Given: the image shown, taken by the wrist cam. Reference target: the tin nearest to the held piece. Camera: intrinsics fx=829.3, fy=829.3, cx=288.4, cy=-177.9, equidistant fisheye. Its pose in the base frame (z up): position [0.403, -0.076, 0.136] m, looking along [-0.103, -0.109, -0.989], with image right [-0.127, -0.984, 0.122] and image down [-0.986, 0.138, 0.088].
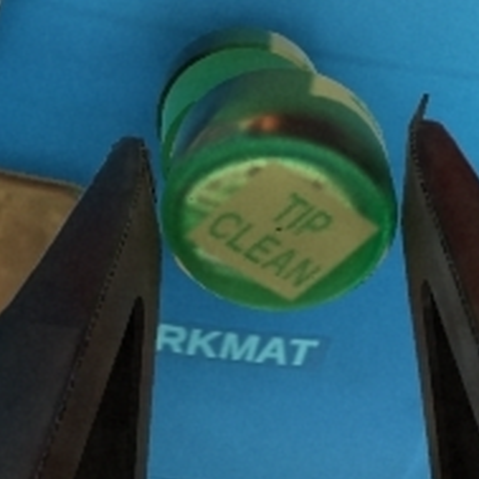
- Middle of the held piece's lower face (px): x=279, y=163
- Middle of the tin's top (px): x=250, y=162
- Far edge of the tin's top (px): x=266, y=234
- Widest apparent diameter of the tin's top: 180 px
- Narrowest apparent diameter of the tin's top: 153 px
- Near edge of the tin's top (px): x=233, y=82
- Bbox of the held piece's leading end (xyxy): [174, 68, 385, 247]
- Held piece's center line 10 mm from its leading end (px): x=279, y=200
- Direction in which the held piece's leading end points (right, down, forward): [0.00, -0.10, 1.00]
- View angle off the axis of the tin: 29°
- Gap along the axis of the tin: 4.9 mm
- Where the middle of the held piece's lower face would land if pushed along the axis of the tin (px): x=276, y=148
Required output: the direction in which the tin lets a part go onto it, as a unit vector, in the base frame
[0.00, 0.00, -1.00]
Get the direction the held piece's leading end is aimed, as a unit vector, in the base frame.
[-0.01, -0.12, -0.99]
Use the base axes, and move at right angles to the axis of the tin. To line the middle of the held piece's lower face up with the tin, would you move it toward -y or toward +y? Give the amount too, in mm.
4.0 mm +y
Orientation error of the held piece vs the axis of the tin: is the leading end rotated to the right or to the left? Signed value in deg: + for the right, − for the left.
7
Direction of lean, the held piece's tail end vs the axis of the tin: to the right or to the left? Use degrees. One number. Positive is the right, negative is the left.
-7
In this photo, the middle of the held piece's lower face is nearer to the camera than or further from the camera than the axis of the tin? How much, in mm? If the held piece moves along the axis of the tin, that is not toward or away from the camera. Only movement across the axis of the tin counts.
1.6 mm nearer
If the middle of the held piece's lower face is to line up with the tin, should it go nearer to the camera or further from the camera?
Further
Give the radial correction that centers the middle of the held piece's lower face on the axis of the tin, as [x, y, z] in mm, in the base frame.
[-1.7, 4.0, 0.0]
